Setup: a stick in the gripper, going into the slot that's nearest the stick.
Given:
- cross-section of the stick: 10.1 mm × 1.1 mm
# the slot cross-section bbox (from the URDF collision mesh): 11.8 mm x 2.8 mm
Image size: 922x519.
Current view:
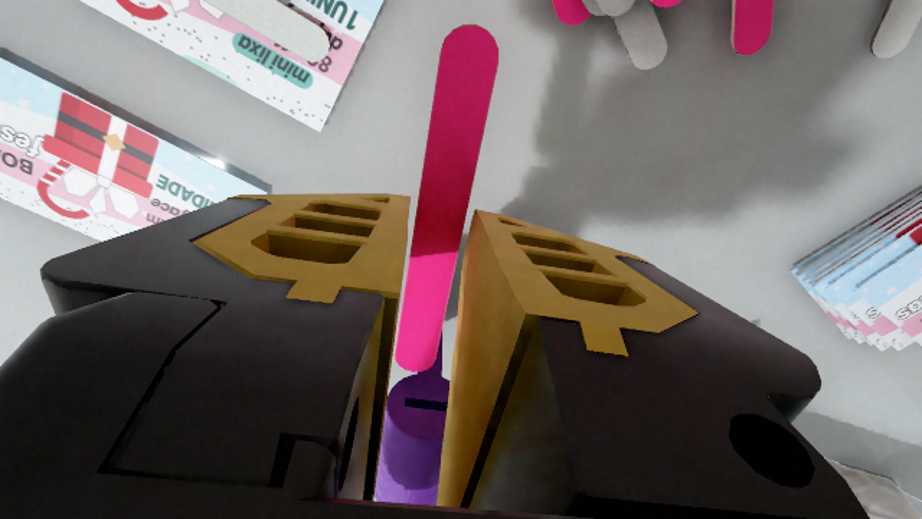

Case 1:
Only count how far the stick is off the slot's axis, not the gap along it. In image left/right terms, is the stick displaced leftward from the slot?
Yes
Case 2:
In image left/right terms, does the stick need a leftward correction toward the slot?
No
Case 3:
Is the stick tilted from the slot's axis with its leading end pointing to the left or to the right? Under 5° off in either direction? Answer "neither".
neither
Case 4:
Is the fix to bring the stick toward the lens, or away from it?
Toward the lens, 4 mm.
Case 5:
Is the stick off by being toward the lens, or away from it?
Away from the lens, 4 mm.
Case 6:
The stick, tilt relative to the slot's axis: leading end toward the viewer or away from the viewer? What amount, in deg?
2° toward
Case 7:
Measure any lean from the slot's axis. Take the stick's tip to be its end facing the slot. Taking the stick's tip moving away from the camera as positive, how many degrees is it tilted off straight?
-2°
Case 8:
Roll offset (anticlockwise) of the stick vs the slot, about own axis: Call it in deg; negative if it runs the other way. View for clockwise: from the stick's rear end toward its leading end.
0
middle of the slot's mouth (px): [427, 404]
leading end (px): [412, 370]
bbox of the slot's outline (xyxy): [404, 397, 450, 412]
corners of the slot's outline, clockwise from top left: [405, 397], [450, 403], [450, 412], [404, 406]
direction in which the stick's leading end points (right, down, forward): [-0.18, 0.82, 0.54]
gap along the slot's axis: 7 mm
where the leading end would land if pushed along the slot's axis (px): [409, 388]
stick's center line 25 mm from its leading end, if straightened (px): [427, 294]
